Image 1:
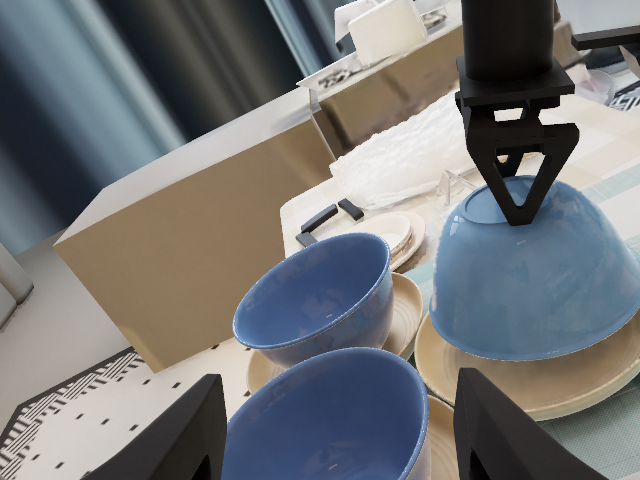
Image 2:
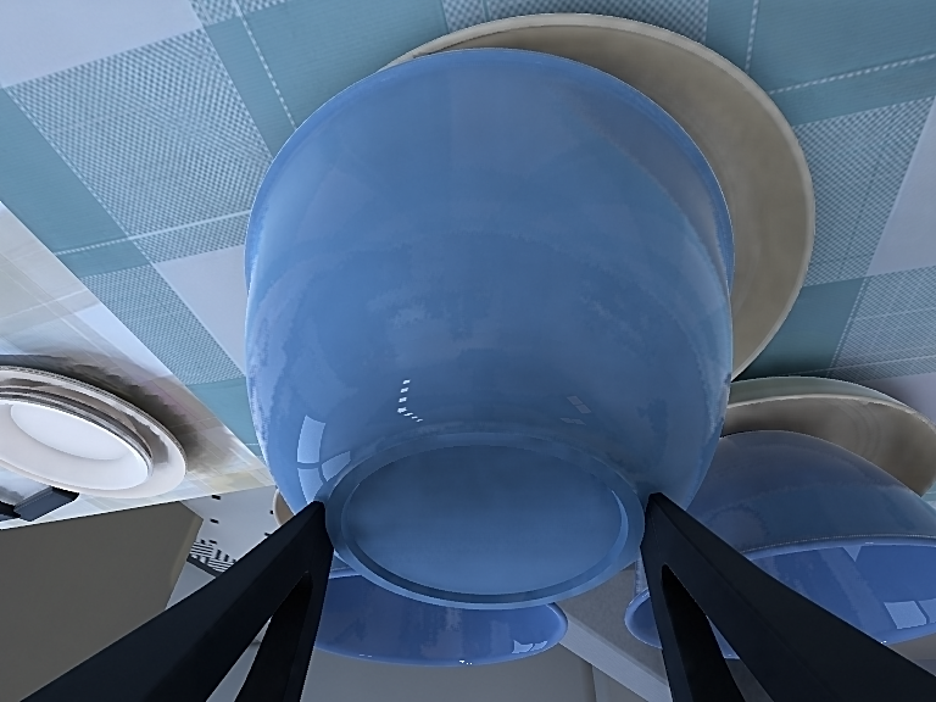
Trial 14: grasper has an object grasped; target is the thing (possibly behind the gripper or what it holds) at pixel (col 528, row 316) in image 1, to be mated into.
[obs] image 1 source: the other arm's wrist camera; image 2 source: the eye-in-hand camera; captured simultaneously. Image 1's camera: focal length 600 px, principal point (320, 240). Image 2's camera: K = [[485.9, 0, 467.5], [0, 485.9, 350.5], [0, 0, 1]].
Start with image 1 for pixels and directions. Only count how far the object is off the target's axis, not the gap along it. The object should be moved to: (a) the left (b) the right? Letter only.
a

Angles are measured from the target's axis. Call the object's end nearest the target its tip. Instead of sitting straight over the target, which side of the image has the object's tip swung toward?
Left

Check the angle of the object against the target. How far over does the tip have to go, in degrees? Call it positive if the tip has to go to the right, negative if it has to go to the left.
+6°

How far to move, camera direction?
17.5 mm toward the camera.

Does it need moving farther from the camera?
No.
